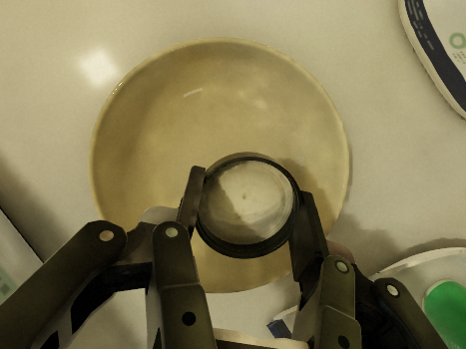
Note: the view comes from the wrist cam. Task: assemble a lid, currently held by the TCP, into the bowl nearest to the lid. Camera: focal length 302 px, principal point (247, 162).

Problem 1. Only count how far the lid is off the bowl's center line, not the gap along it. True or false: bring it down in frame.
False
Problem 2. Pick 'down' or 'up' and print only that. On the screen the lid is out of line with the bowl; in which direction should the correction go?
up
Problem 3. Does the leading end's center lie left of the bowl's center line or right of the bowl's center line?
Right
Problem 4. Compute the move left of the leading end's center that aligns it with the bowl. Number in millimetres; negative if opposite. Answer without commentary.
9.8
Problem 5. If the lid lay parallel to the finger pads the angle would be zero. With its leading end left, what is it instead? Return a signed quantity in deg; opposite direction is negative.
-1
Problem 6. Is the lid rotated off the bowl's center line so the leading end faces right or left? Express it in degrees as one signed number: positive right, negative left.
1
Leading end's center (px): (245, 200)
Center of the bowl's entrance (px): (224, 174)
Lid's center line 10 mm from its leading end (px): (247, 207)
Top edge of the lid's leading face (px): (246, 150)
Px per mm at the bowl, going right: 1.8
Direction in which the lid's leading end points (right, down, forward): [-0.09, -0.24, 0.97]
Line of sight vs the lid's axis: 22°
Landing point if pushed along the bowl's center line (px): (242, 190)
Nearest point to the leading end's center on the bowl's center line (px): (225, 182)
